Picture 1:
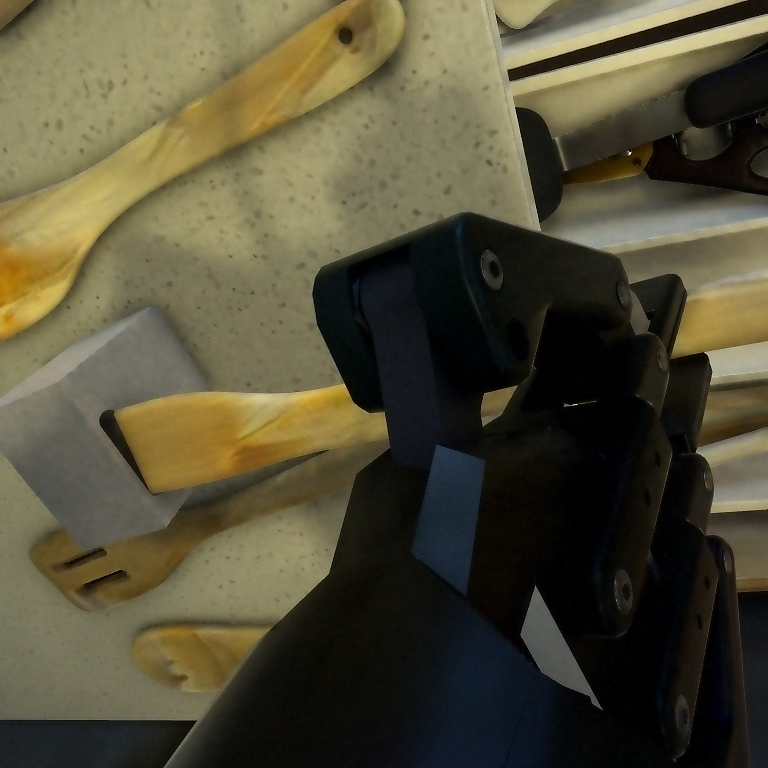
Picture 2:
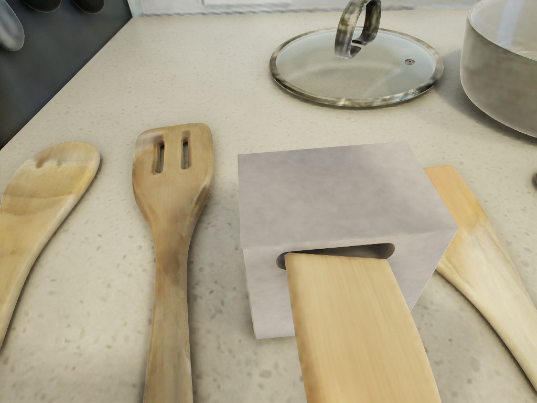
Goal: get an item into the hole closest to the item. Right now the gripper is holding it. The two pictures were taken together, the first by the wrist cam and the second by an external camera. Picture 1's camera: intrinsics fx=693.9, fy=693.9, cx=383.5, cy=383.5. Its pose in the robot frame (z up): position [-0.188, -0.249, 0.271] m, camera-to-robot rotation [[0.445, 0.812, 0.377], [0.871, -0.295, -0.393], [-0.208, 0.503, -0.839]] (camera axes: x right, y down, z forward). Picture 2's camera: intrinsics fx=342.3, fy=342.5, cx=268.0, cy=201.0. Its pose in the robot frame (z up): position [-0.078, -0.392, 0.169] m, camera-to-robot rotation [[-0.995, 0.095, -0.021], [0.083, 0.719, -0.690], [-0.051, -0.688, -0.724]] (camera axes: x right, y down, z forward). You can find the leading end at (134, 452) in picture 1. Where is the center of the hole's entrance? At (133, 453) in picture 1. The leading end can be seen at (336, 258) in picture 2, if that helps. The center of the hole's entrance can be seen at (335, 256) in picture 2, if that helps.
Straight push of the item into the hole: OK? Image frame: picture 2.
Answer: No. Tilt the item's rear end 2 deg left and 8 deg to the far side, pivoting on its leading end. Roll it 13 deg counterclockwise, as seen from its rear end. Then guide it straight in.
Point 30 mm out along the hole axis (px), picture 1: (188, 433)
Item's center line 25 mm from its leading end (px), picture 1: (175, 441)
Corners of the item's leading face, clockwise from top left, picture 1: (110, 413), (120, 408), (158, 490), (149, 496)
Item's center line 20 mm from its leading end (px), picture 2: (351, 306)
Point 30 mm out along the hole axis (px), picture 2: (357, 341)
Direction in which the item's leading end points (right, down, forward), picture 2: [-0.08, -0.61, 0.79]
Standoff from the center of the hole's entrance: 0.07 cm
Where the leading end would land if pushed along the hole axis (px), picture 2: (335, 256)
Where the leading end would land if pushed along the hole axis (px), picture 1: (133, 452)
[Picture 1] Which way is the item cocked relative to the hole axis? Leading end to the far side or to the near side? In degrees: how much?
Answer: Far side, 8 deg
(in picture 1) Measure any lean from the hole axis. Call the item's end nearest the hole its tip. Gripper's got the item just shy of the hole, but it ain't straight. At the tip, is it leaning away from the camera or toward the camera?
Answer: Away
